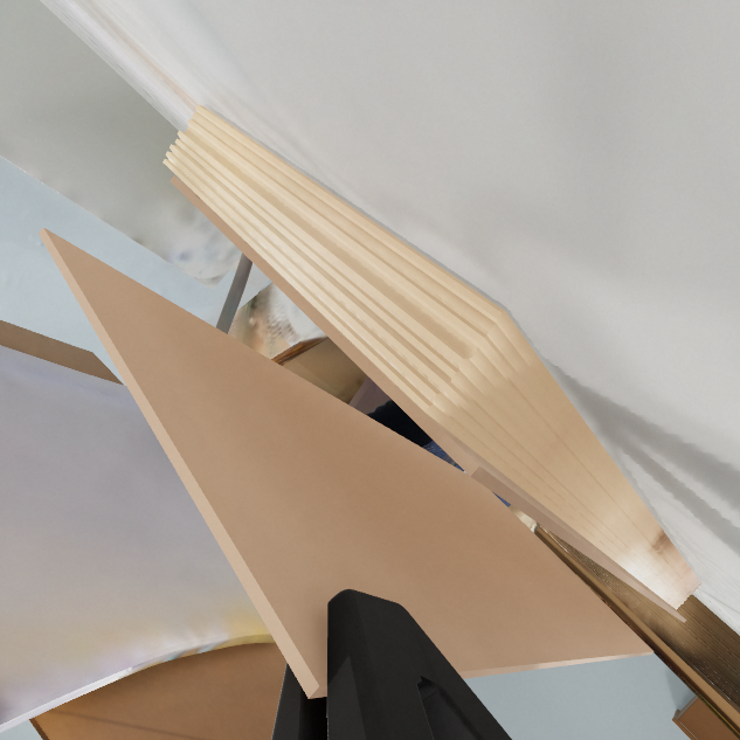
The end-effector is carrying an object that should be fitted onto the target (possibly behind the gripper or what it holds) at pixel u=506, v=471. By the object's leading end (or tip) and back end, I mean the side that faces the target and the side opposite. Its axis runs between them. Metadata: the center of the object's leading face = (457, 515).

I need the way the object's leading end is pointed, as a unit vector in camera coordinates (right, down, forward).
[0.65, -0.75, -0.09]

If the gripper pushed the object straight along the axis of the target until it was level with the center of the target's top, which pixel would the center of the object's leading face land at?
(500, 468)

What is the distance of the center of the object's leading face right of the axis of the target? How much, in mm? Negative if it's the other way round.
-2.8

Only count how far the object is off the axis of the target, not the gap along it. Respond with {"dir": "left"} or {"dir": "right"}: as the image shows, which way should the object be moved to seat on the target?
{"dir": "right"}

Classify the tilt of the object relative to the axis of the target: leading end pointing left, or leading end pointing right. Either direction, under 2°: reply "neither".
neither

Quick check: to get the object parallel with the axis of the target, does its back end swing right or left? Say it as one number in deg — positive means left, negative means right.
0

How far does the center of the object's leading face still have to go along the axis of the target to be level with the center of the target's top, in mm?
23.4 mm

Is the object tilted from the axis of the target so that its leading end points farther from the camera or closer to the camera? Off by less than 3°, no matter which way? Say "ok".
ok

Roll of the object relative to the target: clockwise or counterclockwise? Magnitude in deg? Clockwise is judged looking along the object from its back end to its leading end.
clockwise, 2°
